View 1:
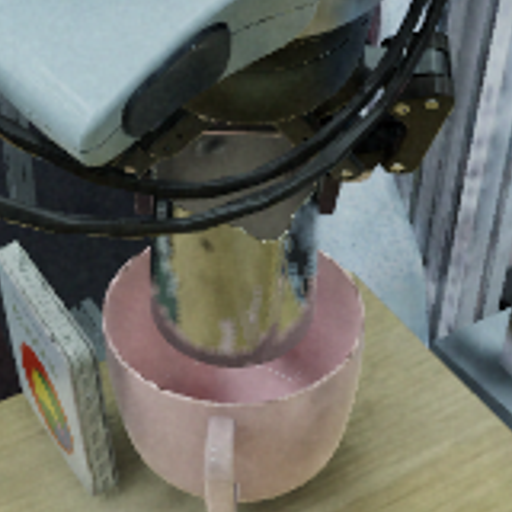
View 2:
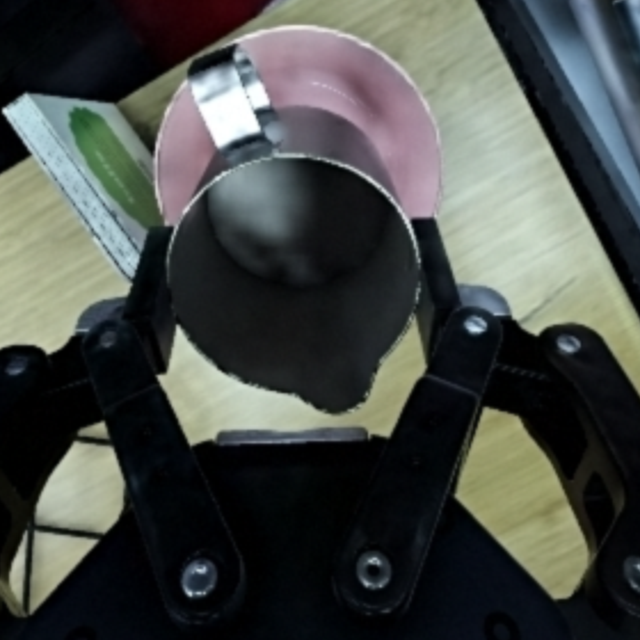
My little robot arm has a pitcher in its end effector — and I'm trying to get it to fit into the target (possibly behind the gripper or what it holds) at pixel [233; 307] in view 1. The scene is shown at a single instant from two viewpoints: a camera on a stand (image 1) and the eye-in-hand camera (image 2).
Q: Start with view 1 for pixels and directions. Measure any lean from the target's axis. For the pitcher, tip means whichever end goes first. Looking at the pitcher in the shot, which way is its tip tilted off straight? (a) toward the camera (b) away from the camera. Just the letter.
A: b
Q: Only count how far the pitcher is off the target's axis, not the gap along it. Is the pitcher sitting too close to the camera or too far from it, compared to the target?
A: Too close
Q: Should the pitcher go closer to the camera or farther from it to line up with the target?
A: Farther
